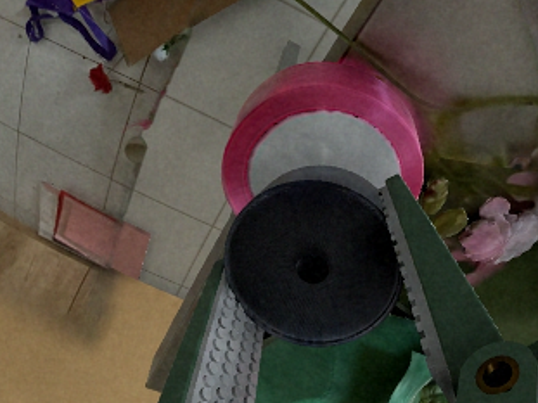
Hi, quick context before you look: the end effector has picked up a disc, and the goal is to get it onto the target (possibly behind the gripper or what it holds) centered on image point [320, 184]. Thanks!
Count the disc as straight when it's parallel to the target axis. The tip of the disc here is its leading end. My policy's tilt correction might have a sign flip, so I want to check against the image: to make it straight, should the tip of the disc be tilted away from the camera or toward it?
The tip should be tilted toward the camera.
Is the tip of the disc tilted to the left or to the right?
The tip is tilted to the right.
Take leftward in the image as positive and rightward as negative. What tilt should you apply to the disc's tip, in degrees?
6°
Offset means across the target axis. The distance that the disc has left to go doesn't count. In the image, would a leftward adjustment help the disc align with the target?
Yes
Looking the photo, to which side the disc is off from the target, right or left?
Right
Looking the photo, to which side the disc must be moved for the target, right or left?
Left
